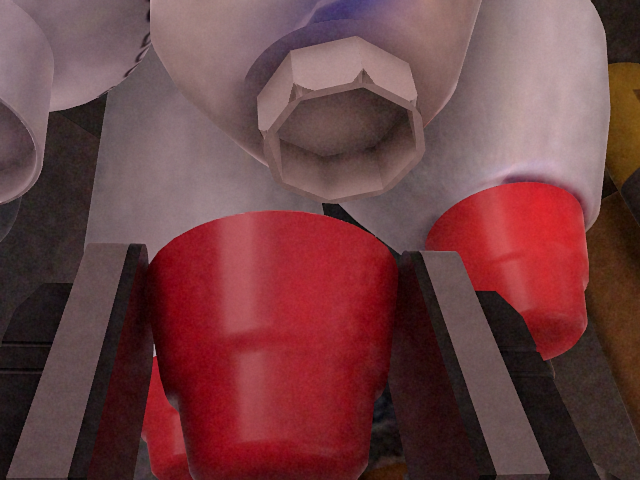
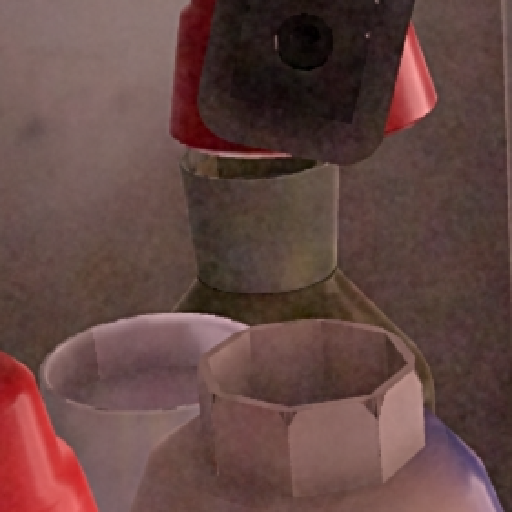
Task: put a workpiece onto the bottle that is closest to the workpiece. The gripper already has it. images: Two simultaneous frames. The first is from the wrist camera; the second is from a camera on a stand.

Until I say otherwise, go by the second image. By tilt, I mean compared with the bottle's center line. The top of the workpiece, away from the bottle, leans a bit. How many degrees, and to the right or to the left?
3° to the left
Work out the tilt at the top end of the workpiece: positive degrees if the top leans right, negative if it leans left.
-3°
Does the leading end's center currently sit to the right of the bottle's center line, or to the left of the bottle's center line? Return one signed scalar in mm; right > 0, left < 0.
2
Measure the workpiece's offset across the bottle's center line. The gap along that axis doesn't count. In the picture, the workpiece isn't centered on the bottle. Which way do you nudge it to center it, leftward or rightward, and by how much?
Leftward, 2 mm
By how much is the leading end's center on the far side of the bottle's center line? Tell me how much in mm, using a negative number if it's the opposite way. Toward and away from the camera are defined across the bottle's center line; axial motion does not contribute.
13
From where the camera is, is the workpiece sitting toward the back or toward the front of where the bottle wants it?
back
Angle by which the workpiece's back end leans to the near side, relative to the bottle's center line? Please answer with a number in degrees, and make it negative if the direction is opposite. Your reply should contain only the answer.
-1
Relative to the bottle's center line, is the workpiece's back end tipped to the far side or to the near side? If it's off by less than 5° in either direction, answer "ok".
ok
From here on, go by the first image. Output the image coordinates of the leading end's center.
[273, 283]
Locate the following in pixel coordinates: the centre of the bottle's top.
[345, 148]
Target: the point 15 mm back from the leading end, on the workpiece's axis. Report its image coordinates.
[276, 382]
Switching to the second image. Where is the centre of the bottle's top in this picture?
[305, 361]
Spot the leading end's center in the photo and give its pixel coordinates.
[302, 119]
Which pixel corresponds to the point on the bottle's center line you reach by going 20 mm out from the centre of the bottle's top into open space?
[295, 213]
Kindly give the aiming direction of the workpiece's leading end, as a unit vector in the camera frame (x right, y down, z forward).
[0.14, 0.96, 0.23]
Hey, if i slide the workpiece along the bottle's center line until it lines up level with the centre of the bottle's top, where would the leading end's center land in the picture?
[316, 318]
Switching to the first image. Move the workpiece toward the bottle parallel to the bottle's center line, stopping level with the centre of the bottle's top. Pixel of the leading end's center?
[264, 145]
